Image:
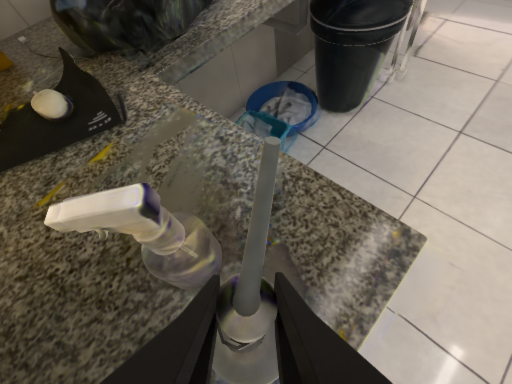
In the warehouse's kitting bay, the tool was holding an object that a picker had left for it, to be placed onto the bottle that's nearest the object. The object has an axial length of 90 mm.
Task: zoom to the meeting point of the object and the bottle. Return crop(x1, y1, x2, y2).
crop(160, 214, 330, 384)
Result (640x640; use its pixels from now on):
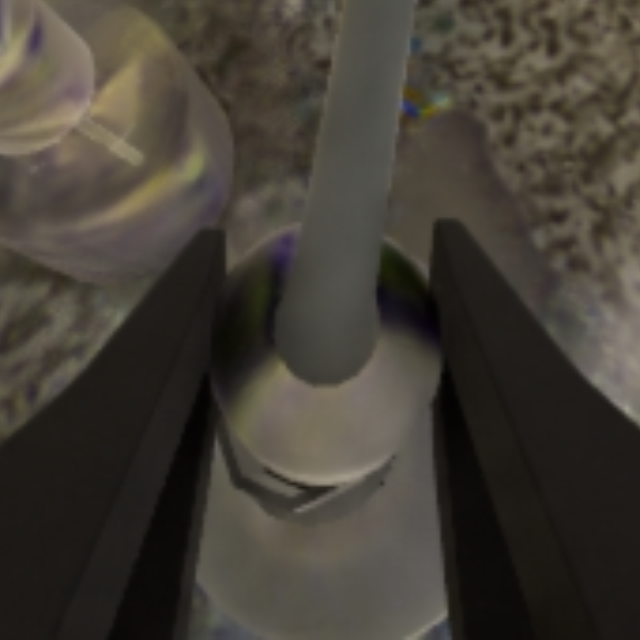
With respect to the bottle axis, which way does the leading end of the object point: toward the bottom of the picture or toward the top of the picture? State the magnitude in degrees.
down, 3 degrees
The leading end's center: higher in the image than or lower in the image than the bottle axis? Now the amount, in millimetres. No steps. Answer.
higher, 5.2 mm
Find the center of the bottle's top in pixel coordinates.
[290, 415]
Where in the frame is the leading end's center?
[324, 364]
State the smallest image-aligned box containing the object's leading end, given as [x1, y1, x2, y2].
[221, 258, 427, 485]
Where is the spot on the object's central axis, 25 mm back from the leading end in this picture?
[326, 326]
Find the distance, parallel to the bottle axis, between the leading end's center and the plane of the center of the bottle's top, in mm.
Unclear when looking along the axis: roughly 0 to 10 mm. A look from the side would settle it.
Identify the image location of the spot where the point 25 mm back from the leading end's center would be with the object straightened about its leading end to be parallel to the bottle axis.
[284, 339]
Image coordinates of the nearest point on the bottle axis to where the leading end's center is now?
[283, 413]
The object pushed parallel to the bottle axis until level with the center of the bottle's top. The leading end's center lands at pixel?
[330, 368]
